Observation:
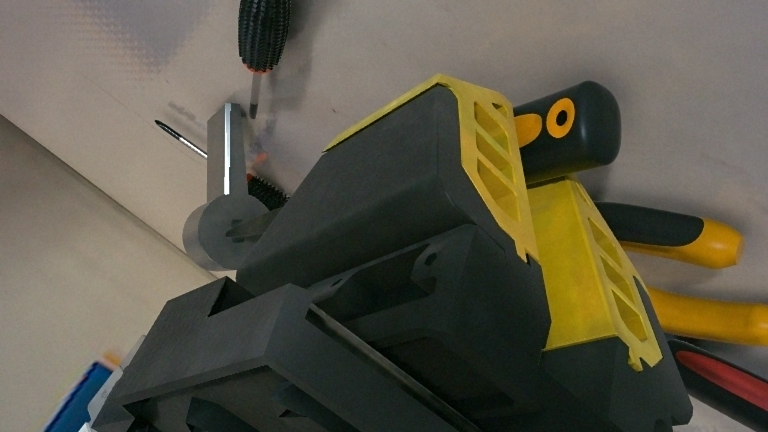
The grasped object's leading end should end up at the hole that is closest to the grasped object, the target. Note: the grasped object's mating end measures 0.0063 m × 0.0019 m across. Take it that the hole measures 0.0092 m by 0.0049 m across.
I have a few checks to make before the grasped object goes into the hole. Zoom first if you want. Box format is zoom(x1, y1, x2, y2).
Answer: zoom(160, 170, 260, 270)
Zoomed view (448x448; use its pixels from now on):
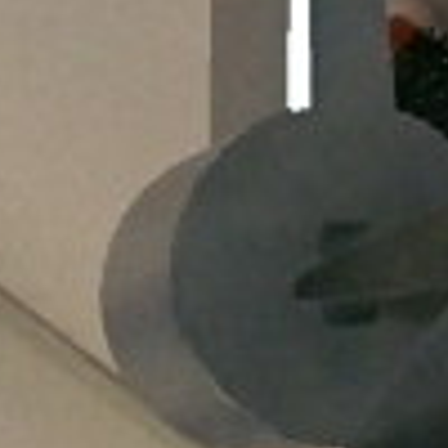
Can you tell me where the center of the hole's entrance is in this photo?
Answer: (348,273)
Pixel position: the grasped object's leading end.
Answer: (299,290)
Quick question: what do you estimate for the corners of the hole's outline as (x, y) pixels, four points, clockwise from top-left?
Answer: (318,221), (373,220), (377,325), (322,327)
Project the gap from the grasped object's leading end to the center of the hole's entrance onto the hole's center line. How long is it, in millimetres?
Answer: Can't tell exactly from nearly end-on: about 0 to 10 mm. A look from the side would settle it.
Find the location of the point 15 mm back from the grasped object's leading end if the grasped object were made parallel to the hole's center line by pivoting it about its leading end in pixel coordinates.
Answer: (340,278)
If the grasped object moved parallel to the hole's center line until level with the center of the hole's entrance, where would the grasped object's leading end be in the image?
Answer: (298,290)
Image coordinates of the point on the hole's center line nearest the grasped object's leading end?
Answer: (349,273)
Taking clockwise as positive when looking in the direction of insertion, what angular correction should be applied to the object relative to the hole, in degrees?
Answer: -13°
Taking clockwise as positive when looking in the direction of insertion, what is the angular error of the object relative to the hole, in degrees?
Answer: 13°
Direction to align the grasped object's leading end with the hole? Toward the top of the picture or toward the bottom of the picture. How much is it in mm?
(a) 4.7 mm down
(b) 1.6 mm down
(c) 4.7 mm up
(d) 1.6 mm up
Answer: d
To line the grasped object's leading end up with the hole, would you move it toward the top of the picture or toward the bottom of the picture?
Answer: up
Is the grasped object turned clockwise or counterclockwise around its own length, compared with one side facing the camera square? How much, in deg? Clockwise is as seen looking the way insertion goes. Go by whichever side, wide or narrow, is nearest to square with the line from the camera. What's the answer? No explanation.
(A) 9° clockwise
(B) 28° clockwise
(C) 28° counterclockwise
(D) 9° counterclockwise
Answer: B
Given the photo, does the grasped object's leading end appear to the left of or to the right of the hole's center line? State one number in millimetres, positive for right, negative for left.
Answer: -4.4
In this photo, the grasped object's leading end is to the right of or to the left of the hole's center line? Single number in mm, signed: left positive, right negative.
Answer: 4.4
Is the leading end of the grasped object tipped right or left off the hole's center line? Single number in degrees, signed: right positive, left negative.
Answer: -15
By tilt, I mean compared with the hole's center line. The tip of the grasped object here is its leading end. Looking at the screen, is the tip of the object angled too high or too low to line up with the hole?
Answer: Too low
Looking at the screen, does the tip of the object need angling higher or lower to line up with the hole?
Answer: Higher
